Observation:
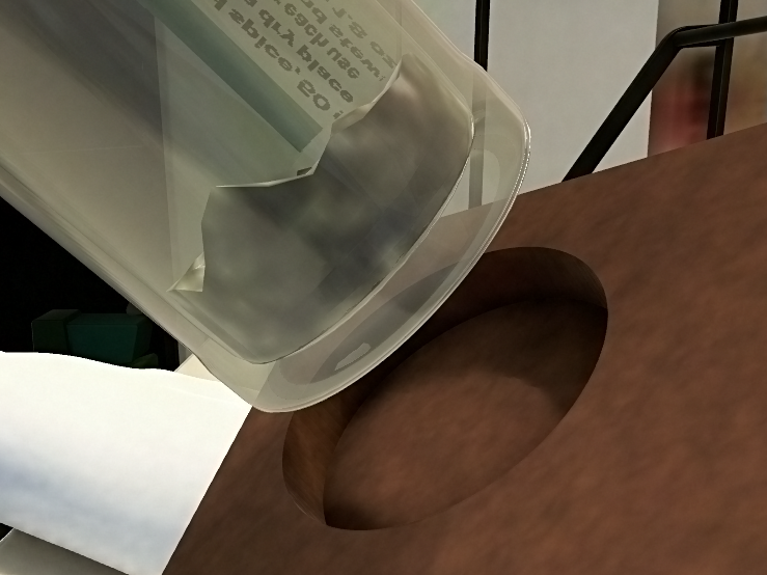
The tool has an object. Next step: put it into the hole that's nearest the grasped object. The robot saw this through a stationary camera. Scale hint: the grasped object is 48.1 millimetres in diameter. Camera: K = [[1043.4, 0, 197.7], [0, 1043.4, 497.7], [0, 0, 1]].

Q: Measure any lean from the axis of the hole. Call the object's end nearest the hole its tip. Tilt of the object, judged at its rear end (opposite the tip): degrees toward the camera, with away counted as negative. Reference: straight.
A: -8°
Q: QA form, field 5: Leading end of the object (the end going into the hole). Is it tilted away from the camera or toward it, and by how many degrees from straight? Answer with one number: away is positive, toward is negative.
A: -8°
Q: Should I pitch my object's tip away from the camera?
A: Yes.
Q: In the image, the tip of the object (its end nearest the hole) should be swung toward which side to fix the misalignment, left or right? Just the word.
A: left
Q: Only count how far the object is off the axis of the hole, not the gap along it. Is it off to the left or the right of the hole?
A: right
